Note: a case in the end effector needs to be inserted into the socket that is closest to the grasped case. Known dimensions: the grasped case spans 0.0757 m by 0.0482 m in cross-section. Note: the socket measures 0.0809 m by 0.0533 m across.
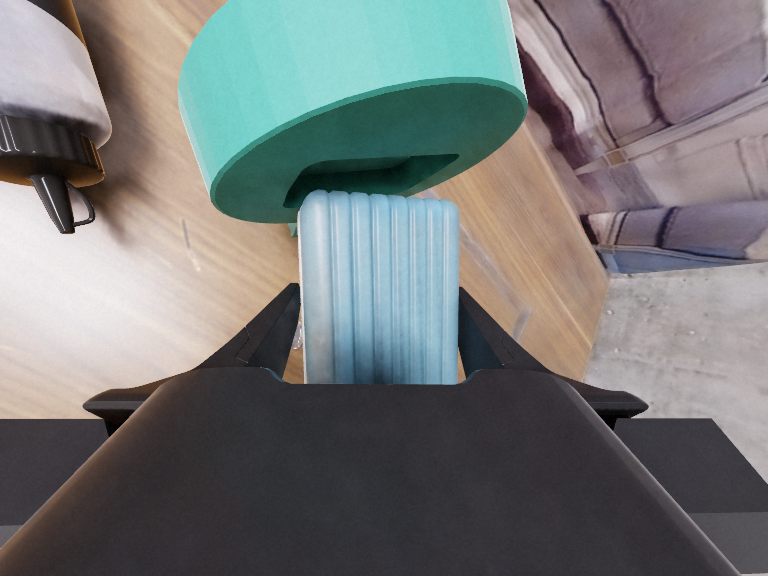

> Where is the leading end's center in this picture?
x=375, y=201
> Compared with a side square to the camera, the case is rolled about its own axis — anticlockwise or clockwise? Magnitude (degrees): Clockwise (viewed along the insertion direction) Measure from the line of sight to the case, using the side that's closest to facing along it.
18 degrees clockwise
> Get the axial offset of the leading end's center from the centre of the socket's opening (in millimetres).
8.6
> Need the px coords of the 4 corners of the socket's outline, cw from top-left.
x=303, y=161, x=468, y=153, x=404, y=192, x=277, y=210
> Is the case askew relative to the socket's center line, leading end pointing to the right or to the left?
Right
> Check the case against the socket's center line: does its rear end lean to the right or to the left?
Left
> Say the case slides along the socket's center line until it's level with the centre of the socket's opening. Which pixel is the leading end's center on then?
x=370, y=184
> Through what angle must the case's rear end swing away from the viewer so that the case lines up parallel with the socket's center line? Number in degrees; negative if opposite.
+2
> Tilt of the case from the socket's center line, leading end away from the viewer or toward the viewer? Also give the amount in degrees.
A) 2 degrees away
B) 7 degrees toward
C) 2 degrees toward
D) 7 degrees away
A
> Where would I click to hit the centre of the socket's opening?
x=371, y=182
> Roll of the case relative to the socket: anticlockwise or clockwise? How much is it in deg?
12 degrees anticlockwise
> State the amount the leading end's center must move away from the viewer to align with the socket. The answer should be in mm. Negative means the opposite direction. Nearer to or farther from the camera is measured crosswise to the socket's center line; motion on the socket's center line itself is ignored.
-3.3
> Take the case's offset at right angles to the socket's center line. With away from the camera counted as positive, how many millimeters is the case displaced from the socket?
3.3 mm
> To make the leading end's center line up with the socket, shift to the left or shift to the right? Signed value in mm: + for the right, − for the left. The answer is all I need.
+0.5
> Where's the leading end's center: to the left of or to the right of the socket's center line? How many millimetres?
0.5 mm left
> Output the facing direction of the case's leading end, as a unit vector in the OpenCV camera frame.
[-0.01, -1.00, -0.09]
